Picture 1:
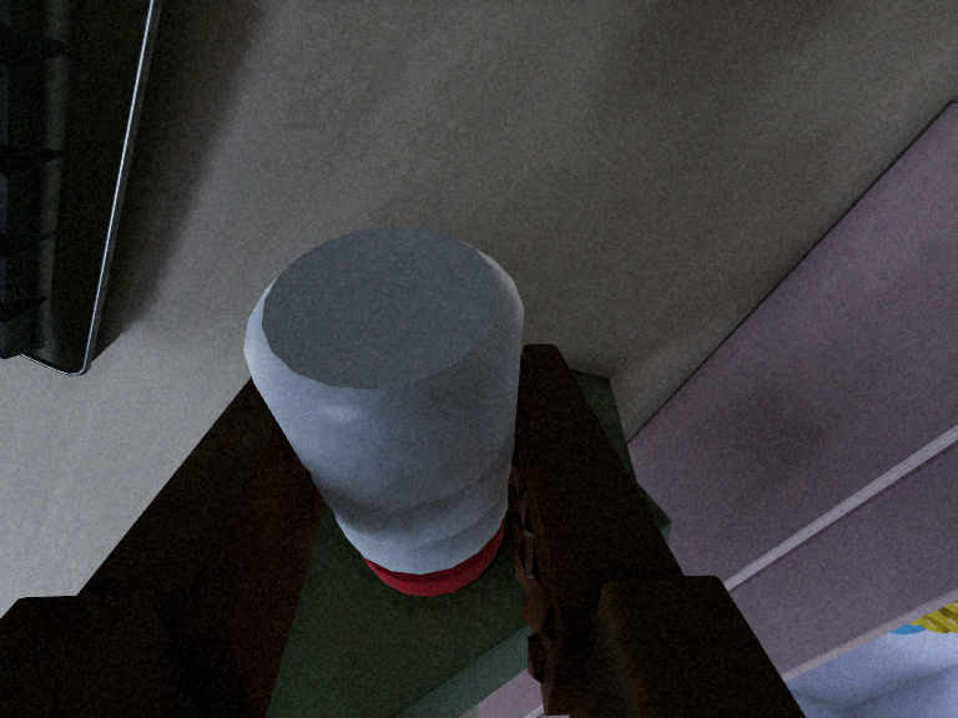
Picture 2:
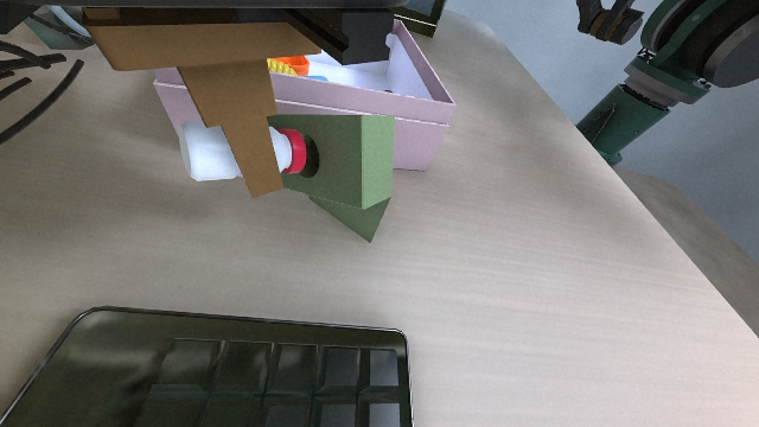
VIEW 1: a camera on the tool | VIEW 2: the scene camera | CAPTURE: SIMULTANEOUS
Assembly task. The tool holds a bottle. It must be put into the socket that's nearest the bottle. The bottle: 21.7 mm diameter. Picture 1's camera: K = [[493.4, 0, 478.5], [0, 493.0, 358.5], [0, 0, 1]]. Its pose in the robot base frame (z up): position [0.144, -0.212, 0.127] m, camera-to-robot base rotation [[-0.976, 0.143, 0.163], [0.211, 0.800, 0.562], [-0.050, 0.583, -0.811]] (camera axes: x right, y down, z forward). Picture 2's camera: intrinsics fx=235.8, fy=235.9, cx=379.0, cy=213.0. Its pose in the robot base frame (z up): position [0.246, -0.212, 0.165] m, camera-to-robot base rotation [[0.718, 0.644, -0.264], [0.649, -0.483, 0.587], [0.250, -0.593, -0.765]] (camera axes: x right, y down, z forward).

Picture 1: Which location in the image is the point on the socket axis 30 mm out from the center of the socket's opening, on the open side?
(363, 413)
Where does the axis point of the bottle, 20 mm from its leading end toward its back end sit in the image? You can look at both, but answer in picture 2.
(253, 151)
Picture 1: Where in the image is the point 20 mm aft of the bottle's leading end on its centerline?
(417, 451)
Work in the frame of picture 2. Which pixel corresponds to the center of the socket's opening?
(303, 155)
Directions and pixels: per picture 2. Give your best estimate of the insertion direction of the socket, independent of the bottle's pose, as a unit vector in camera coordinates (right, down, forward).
[0.55, -0.30, 0.78]
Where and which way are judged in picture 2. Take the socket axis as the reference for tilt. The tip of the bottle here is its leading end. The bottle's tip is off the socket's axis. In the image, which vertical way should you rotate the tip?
Up
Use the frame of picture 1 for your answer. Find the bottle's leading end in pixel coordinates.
(432, 520)
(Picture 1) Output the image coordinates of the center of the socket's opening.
(439, 514)
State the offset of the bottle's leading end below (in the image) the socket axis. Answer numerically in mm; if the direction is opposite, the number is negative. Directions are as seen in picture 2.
-2.5
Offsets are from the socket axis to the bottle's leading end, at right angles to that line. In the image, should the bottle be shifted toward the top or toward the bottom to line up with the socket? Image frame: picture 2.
Toward the bottom
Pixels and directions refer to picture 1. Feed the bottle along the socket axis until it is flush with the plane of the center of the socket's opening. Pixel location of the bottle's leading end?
(441, 532)
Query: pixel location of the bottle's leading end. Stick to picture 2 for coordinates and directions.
(296, 151)
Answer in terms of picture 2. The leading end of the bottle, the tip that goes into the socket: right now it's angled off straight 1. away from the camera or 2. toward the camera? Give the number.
2
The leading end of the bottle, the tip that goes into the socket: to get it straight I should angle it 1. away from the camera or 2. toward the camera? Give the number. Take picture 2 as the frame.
1
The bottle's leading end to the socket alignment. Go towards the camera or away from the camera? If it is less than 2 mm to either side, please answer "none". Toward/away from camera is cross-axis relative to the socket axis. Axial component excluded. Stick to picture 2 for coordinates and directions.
none
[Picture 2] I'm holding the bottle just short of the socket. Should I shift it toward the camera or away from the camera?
I should shift it away from the camera.
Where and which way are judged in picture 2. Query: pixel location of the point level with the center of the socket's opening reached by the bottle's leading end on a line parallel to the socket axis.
(304, 150)
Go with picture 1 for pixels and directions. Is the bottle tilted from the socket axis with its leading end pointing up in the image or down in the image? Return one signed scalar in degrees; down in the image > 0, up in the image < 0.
2
